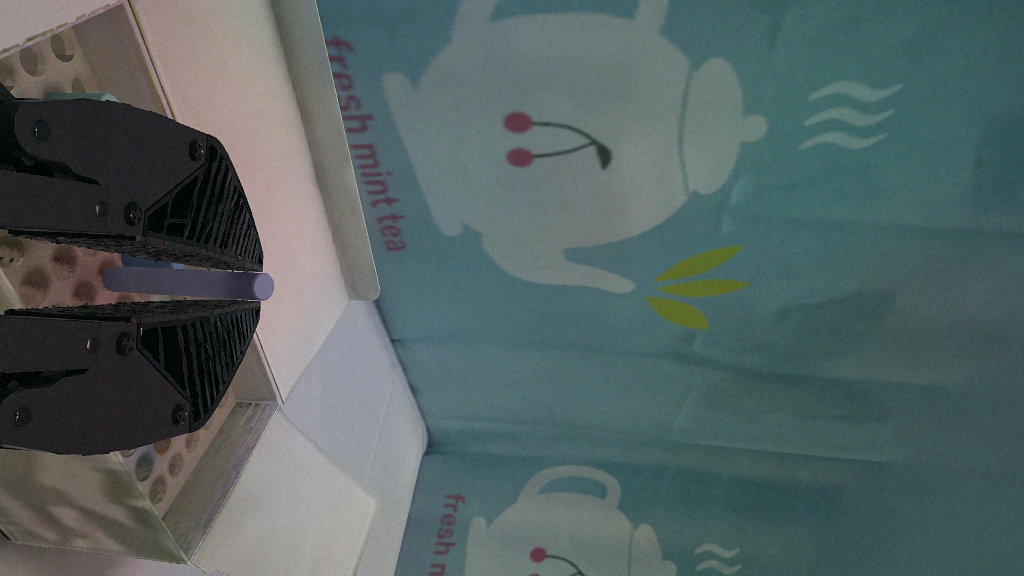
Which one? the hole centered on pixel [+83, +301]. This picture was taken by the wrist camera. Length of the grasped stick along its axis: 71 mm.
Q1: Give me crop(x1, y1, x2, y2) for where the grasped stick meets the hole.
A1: crop(70, 140, 280, 350)
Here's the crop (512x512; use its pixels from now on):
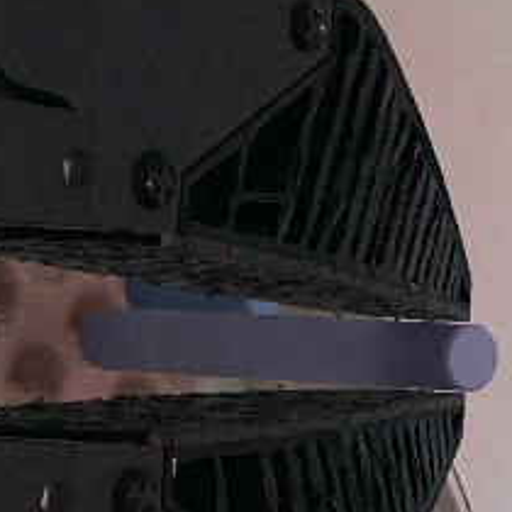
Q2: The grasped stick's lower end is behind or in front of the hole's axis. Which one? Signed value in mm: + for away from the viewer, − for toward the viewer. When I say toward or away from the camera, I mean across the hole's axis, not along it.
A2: 9.6
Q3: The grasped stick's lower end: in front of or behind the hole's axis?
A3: behind
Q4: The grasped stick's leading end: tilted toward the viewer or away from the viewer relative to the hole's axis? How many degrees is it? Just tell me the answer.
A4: away, 20°
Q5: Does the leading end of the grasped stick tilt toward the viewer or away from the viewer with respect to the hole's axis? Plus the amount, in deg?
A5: away, 20°
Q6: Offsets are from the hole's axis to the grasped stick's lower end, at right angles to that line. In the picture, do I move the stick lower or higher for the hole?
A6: Move it lower in the picture.
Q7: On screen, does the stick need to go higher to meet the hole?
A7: No
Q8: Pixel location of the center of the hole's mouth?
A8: (32,394)
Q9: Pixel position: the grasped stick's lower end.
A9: (110,339)
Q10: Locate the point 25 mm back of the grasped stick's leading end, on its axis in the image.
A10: (225,345)
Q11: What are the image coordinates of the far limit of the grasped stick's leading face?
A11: (141,341)
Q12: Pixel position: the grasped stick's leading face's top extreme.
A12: (112,307)
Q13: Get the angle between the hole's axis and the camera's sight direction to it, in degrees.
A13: 48°
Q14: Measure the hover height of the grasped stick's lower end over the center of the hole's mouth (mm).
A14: 2.6 mm
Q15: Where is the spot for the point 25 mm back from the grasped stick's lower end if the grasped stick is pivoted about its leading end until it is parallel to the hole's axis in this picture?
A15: (277,348)
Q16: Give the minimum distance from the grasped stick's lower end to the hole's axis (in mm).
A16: 12.4 mm
